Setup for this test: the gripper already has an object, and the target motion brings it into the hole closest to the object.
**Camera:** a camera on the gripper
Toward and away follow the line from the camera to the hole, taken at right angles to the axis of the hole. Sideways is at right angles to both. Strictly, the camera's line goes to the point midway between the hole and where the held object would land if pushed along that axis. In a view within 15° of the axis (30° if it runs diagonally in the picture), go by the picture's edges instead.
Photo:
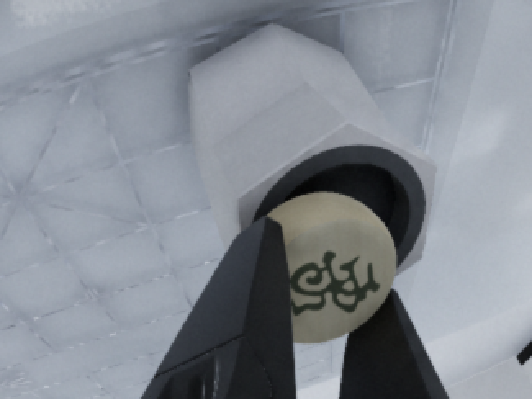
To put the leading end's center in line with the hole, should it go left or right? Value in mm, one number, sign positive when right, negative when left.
9.8

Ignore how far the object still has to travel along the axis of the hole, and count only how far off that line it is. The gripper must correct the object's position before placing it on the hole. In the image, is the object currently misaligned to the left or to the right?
To the left

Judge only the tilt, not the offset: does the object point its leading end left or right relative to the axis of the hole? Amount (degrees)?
3.9 degrees left

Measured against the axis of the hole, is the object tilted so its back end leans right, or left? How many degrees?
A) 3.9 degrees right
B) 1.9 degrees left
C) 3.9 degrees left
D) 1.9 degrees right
A

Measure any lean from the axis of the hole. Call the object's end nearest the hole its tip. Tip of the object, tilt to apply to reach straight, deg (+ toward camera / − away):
2.3°

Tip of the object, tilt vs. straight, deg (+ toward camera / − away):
-2.3°

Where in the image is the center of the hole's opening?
(341, 232)

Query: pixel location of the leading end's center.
(308, 255)

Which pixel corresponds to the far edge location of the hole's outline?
(368, 277)

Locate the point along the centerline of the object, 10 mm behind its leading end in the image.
(325, 278)

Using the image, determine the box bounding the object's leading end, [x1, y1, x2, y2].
[239, 189, 373, 313]

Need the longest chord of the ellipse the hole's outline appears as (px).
155

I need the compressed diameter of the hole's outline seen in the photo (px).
116

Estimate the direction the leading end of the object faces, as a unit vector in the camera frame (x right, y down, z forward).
[-0.43, -0.49, 0.76]

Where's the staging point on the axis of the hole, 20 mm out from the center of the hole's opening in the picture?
(377, 282)

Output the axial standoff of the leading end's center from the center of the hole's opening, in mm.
1.6

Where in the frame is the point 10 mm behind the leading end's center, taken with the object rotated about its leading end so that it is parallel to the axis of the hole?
(323, 281)

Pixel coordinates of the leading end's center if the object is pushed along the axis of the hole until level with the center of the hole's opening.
(306, 252)
